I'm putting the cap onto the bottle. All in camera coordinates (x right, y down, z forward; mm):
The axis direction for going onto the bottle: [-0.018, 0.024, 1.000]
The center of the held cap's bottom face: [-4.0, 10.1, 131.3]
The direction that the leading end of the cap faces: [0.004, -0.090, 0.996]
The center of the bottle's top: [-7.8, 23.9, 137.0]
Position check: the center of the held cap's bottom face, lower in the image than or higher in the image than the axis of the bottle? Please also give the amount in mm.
Higher, 14 mm
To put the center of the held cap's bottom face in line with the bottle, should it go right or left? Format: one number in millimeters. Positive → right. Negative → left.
-4
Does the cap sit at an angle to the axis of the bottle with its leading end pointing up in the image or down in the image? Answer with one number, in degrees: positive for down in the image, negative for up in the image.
-6.5
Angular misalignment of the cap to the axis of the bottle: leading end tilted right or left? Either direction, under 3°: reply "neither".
neither
